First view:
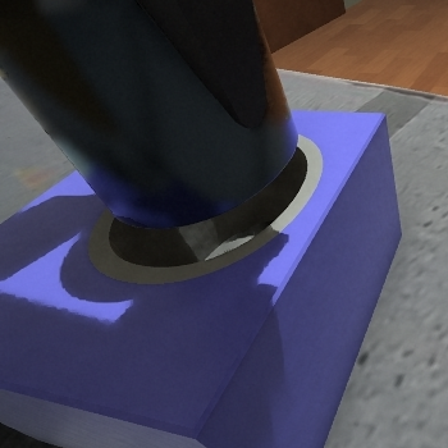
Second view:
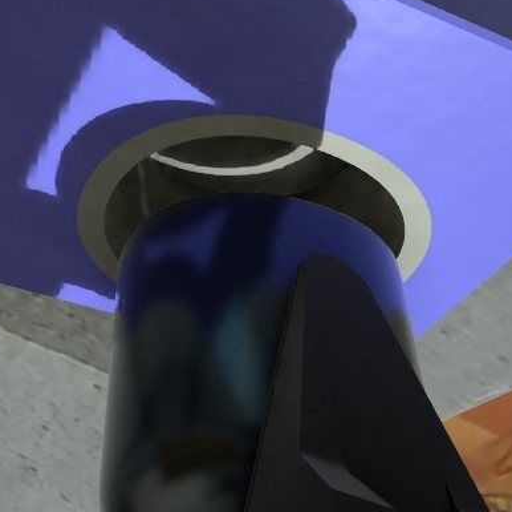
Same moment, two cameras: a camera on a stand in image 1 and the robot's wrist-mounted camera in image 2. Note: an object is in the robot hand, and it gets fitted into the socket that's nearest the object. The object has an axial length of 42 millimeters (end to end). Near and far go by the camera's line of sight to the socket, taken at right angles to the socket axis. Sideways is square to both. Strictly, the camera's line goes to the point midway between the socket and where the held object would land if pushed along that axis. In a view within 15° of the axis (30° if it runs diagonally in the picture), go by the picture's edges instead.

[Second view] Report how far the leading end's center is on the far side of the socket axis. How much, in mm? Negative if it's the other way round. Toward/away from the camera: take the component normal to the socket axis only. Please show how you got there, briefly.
The second view: leading end at [259, 279], socket at [254, 237]
The first view: leading end at [211, 162], socket at [215, 190]
Let g be the gap along the axis, d the offset away from the second view's camera, and s the offset to the right in the second view
s ≈ 0.3 mm
In the second view it looks 5.5 mm out along the axis: 0.76 g + 0.65 d = 5.5
In the first view it looks 1.8 mm across the axis (right is positive): 0.95 d + 0.31 s = 1.8
Solving: g = 5.7 mm, d = 1.8 mm
Answer: 1.8
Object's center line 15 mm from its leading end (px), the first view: [168, 81]
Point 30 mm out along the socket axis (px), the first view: [122, 19]
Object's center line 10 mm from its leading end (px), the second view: [263, 344]
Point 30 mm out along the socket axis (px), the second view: [266, 449]
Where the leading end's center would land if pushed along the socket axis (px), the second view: [257, 245]
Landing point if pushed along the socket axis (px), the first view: [224, 187]
